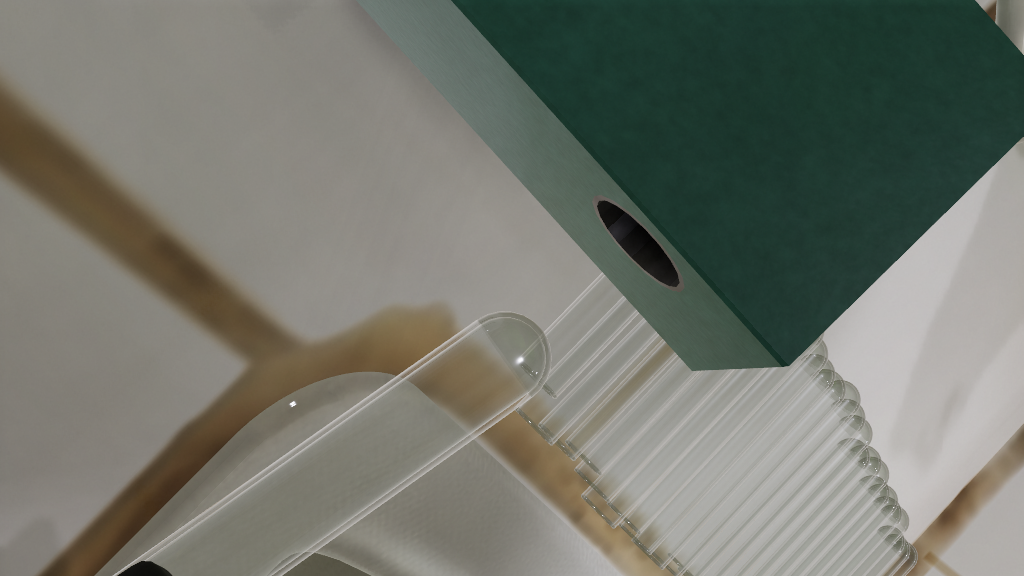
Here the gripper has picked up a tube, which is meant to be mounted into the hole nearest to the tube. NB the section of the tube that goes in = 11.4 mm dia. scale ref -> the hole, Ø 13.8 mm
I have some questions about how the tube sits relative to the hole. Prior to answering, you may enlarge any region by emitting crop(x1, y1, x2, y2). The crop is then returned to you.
crop(240, 70, 740, 570)
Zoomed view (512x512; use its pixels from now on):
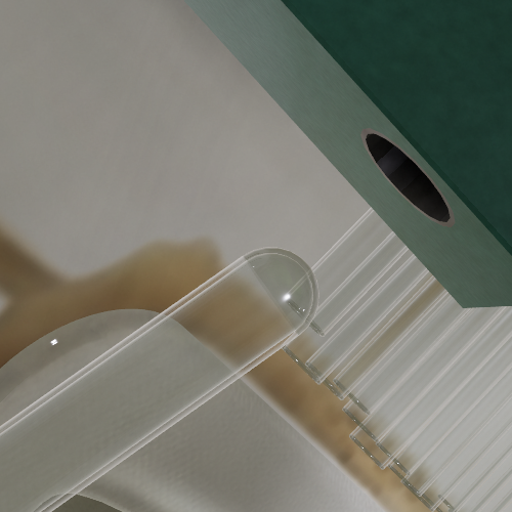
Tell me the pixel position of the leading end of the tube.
(310,267)
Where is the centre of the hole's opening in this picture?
(407,178)
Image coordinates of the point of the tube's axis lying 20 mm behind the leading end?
(169,367)
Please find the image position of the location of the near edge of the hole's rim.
(418,167)
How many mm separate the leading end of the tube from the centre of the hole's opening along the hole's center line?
15 mm
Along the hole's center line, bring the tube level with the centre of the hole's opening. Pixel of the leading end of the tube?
(402,182)
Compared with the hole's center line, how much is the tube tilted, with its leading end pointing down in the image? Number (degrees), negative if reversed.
8
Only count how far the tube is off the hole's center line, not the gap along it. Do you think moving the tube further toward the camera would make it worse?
No
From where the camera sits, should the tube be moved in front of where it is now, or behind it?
in front
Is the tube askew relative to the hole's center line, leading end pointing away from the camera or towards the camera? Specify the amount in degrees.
4 degrees towards
